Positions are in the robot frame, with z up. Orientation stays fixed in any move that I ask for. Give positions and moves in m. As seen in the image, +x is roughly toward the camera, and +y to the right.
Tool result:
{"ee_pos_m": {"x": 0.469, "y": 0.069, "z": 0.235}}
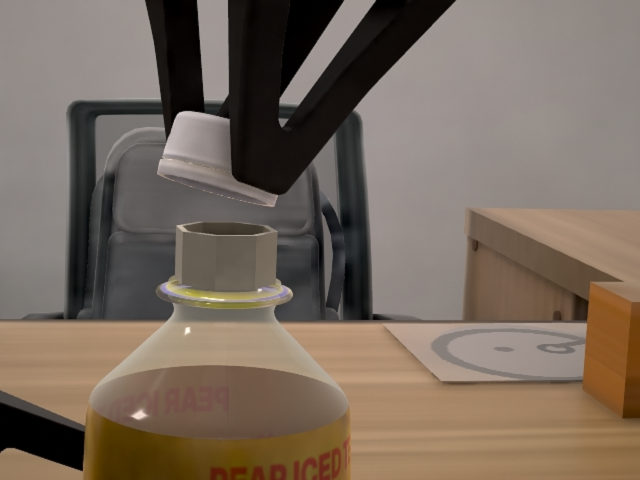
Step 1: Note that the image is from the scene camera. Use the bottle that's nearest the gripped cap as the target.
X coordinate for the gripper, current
0.469 m
